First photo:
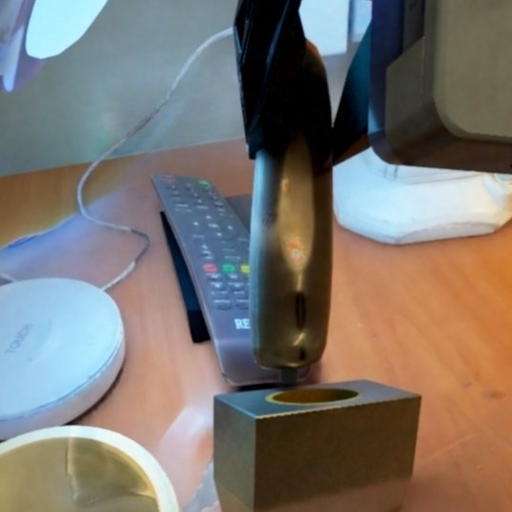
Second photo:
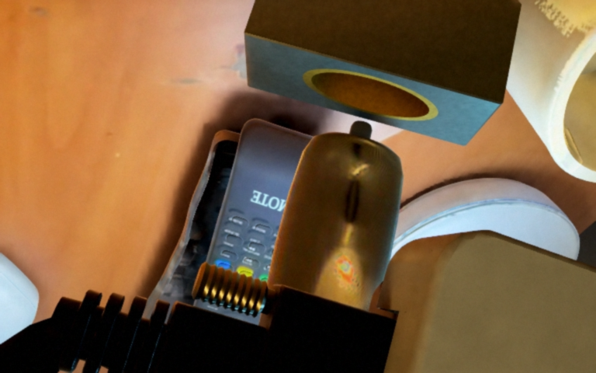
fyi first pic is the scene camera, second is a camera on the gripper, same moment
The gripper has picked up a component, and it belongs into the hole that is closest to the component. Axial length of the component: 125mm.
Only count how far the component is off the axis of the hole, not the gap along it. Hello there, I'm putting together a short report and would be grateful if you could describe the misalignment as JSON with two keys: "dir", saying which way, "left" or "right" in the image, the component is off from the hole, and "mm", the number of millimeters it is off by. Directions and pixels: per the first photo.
{"dir": "left", "mm": 11.6}

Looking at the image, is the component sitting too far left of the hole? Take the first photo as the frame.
Yes

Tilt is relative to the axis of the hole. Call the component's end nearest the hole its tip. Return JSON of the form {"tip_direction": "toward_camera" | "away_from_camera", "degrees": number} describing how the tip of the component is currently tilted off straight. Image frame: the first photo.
{"tip_direction": "away_from_camera", "degrees": 2}

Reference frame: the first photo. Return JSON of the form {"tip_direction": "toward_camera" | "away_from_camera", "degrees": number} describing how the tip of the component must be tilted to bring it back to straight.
{"tip_direction": "toward_camera", "degrees": 2}

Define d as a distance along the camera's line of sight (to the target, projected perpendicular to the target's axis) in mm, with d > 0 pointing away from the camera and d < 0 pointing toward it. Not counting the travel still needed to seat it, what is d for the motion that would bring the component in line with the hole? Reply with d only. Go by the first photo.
-14.9

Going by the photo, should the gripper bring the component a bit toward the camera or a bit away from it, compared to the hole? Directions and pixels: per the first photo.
A bit toward the camera, 14.9 mm.
